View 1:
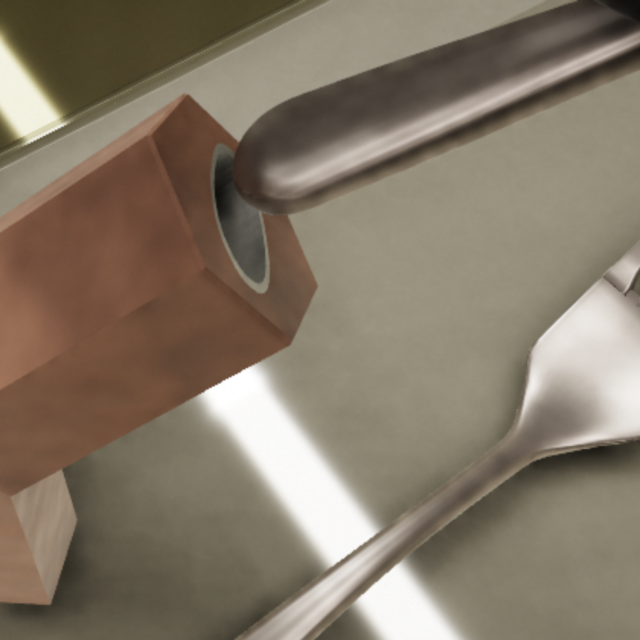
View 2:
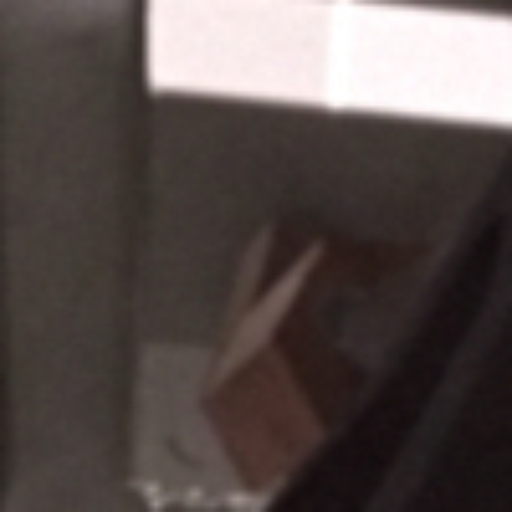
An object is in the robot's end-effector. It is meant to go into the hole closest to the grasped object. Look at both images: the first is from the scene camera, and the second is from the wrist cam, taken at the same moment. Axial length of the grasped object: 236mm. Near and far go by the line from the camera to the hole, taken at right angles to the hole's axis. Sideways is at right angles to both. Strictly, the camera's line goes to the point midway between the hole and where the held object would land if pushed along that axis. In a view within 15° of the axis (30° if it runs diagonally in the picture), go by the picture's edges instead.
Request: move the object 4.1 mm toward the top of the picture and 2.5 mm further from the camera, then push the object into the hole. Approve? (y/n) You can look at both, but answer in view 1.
No. That move goes the wrong way. Swing the object's rear end 10° toward the top of the picture and 5° nearer to the camera, pivoting on its leading end. Shift the object 4.1 mm toward the bottom of the picture and 2.5 mm further from the camera. Then guide it straight in.
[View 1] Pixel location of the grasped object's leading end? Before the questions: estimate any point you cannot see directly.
(233, 179)
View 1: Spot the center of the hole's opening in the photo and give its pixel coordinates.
(239, 214)
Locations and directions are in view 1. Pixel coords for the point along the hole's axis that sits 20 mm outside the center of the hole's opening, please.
(373, 133)
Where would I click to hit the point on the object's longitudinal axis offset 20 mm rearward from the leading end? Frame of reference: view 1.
(385, 118)
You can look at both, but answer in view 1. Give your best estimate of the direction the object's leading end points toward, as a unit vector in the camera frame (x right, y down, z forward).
[-0.86, 0.29, 0.42]
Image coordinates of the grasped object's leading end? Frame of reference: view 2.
(372, 359)
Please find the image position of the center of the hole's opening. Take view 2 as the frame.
(383, 338)
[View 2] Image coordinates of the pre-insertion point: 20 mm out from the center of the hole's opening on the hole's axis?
(430, 305)
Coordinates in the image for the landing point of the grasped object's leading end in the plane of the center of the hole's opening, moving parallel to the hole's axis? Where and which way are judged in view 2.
(366, 363)
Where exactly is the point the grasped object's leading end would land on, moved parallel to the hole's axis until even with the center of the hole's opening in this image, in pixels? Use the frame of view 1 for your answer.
(216, 190)
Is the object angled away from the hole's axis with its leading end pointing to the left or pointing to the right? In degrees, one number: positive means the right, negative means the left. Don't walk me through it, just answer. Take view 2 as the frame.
-7
